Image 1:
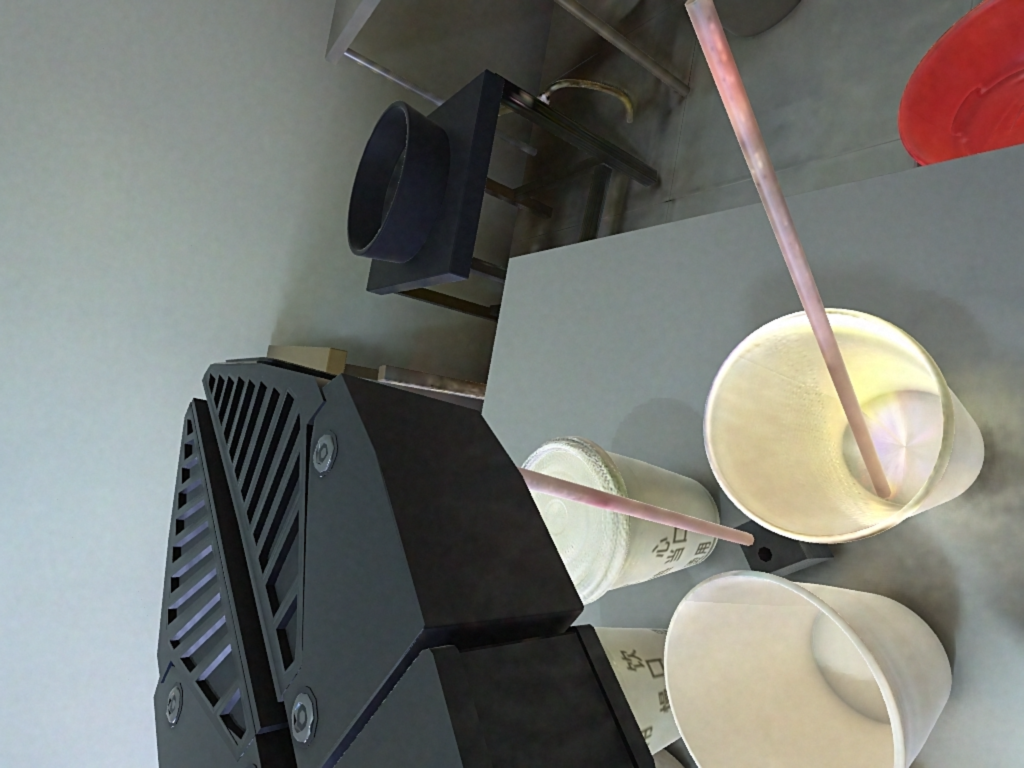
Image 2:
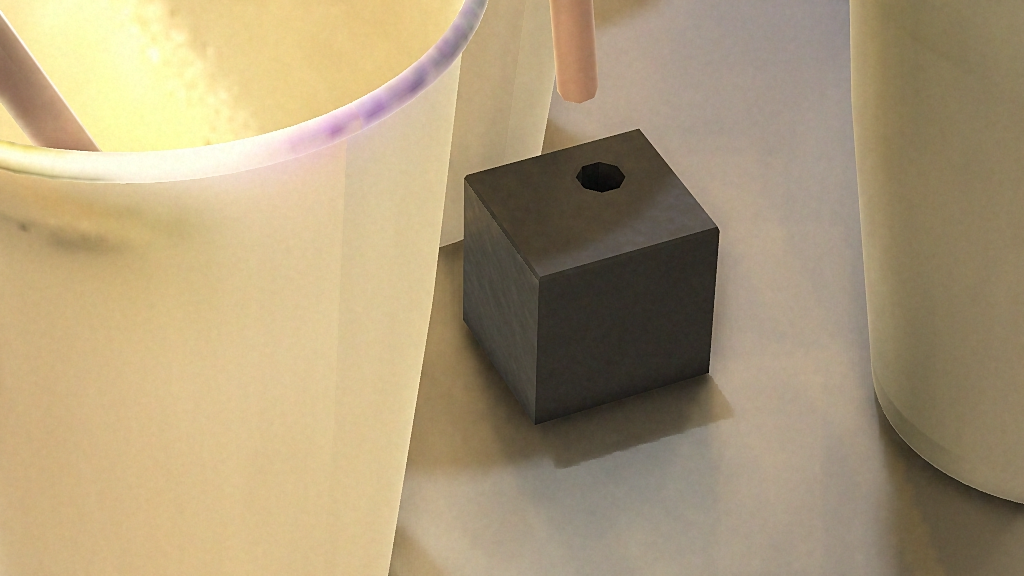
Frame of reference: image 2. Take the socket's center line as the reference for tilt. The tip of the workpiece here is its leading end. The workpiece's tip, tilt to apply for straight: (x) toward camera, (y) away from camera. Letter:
x

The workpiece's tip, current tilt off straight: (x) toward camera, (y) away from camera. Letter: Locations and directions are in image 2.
y

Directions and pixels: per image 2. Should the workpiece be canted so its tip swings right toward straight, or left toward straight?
Left

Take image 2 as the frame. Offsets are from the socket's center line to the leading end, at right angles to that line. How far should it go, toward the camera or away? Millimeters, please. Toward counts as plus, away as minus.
-7.4 mm

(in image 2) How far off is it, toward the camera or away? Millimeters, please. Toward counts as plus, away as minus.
+7.4 mm

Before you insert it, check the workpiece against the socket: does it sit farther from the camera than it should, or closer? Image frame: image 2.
Closer

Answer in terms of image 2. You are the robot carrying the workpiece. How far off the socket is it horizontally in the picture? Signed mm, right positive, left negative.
-3.6 mm

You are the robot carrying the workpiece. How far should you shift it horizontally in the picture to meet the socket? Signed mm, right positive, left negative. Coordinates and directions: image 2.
+3.6 mm

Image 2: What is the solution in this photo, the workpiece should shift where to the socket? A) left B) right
B
